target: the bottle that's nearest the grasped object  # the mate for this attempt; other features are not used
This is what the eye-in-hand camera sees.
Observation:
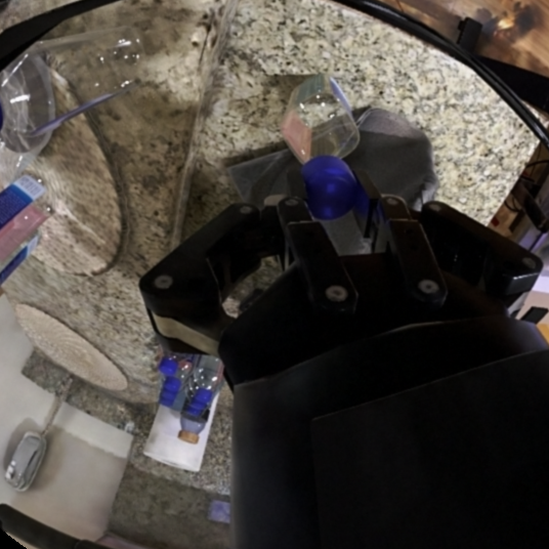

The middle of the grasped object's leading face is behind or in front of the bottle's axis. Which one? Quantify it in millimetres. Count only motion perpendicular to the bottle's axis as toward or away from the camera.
10.2 mm in front
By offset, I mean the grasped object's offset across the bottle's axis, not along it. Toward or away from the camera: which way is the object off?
Toward the camera
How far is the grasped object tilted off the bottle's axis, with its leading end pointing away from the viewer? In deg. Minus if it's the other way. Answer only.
1.9
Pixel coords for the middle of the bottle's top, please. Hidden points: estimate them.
[319, 153]
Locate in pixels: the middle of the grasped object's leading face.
[324, 181]
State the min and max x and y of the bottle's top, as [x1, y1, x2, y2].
[302, 137, 337, 169]
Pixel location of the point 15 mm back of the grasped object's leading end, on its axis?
[329, 193]
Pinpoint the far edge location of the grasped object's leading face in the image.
[324, 205]
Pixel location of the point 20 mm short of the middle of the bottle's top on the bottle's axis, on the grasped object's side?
[319, 165]
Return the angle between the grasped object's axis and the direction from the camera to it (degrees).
28.1
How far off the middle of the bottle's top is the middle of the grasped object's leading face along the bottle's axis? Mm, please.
61.7 mm
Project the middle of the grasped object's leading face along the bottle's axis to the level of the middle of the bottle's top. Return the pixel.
[323, 141]
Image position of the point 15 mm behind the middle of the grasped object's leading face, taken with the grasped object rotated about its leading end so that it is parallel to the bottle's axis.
[324, 194]
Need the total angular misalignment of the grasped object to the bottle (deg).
9.5
